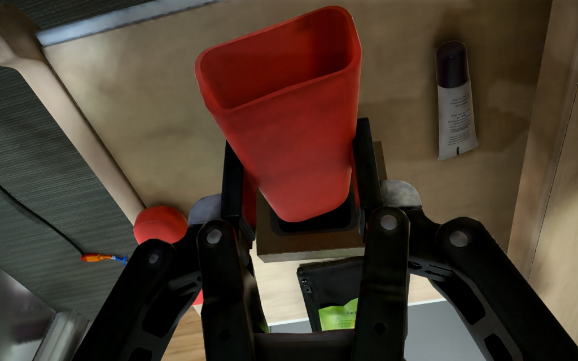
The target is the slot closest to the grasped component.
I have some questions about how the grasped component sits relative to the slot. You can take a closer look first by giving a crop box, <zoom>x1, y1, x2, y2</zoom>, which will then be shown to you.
<zoom>160, 0, 410, 250</zoom>
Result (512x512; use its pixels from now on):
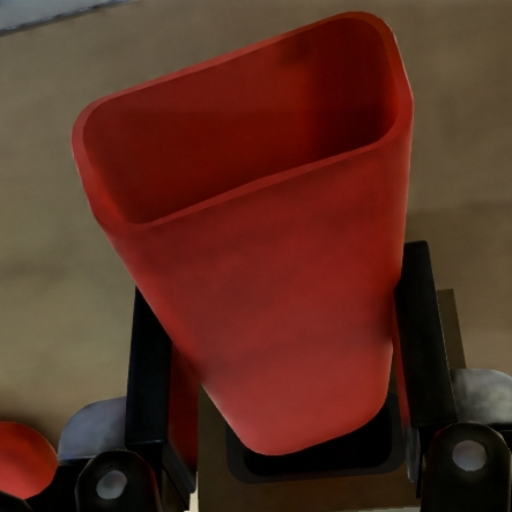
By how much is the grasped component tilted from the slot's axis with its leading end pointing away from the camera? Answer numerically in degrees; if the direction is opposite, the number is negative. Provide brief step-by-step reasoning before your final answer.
If it were straight, the grasped component would be seen about 17° from end-on
It's seen about 21° from end-on
Its rear end leans 21 - 17 = 4° away from the camera, so its leading end points toward the camera
So: -4
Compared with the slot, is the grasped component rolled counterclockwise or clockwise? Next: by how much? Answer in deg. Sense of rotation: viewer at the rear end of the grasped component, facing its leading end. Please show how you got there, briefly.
Across its leading end, its midline runs from (273, 432) to (353, 404)
Matched to the slot, that would run from (271, 422) to (355, 414)
So it's rolled about 15° counterclockwise
So: counterclockwise, 15°
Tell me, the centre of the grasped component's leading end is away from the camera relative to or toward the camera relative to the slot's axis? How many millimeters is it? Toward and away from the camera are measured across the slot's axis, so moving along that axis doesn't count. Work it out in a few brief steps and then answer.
Leading end at (313, 418), slot at (317, 437)
Gap along the axis ≈ 4.5 mm
Pushed straight in, it lands at (314, 423)
Its miss has a component of 13.4 px away from the camera
Scale that way ≈ 3.75 px/mm
Offset = 13.4 / 3.75 = 3.6 mm
So: away, 3.6 mm
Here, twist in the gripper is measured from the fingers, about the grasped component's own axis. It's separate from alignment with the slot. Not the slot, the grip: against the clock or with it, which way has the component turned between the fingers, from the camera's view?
against
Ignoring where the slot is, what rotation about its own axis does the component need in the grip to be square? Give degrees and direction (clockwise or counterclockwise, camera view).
16° clockwise
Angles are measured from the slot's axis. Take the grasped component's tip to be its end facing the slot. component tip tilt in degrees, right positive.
2
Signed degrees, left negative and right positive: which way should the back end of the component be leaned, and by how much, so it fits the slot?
+2°
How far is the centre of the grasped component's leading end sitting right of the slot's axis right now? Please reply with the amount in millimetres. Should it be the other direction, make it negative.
-0.4
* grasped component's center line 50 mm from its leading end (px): (291, 330)
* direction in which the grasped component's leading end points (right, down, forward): [0.14, 0.40, 0.91]
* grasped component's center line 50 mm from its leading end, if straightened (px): (304, 341)
